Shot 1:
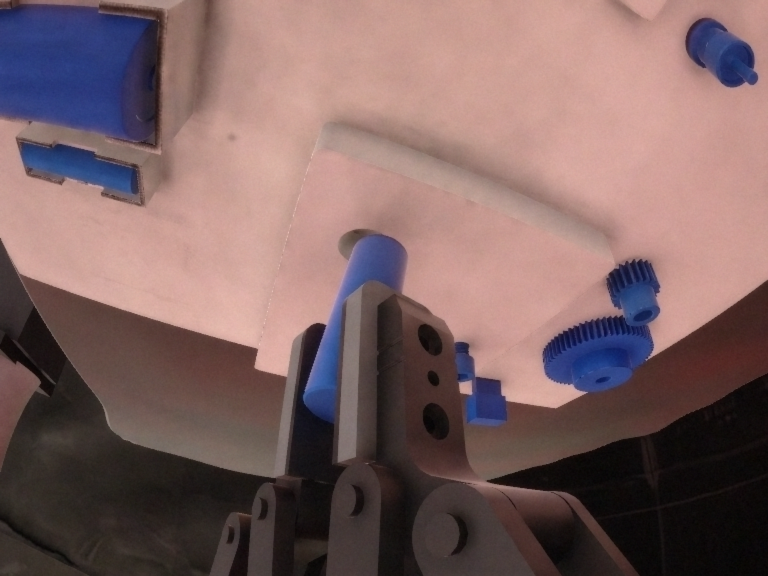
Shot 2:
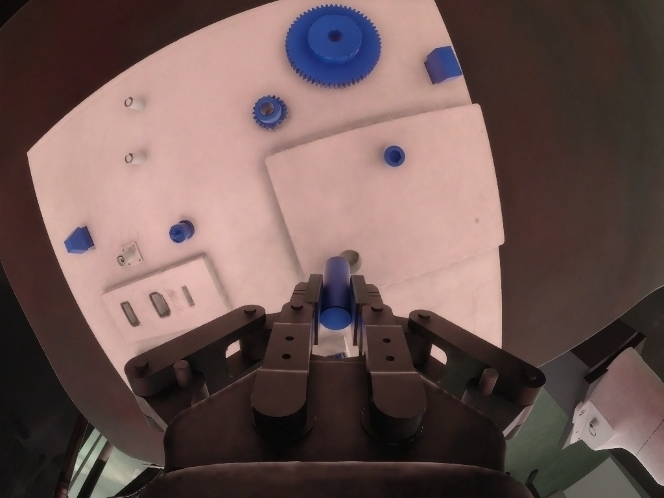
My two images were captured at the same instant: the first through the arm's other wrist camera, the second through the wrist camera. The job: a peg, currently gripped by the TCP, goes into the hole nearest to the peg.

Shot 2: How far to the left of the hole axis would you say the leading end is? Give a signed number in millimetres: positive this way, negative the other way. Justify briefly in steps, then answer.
Leading end at [336, 267], hole at [349, 262]
Gap along the axis ≈ 8.8 mm
Pushed straight in, it lands at [336, 262]
Its miss has a component of 12.8 px to the left
Scale that way ≈ 1.52 px/mm
Offset = 12.8 / 1.52 = 8.4 mm
Answer: +8.4

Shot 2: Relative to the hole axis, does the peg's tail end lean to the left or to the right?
left

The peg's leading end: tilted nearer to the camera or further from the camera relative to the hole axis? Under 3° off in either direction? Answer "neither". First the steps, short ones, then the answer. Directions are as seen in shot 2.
If it were straight, the peg would be seen about 21° from end-on
It's seen about 31° from end-on
Its tail end leans 31 - 21 = 10° further from the camera, so its leading end points nearer to the camera
Answer: nearer
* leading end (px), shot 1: [380, 256]
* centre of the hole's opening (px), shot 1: [365, 248]
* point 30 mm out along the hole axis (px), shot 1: [355, 332]
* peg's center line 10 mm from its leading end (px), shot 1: [374, 279]
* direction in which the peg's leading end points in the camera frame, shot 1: [0.16, -0.68, 0.72]
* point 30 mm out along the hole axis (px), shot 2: [355, 279]
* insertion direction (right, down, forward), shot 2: [-0.06, -0.28, 0.96]
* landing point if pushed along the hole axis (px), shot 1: [382, 234]
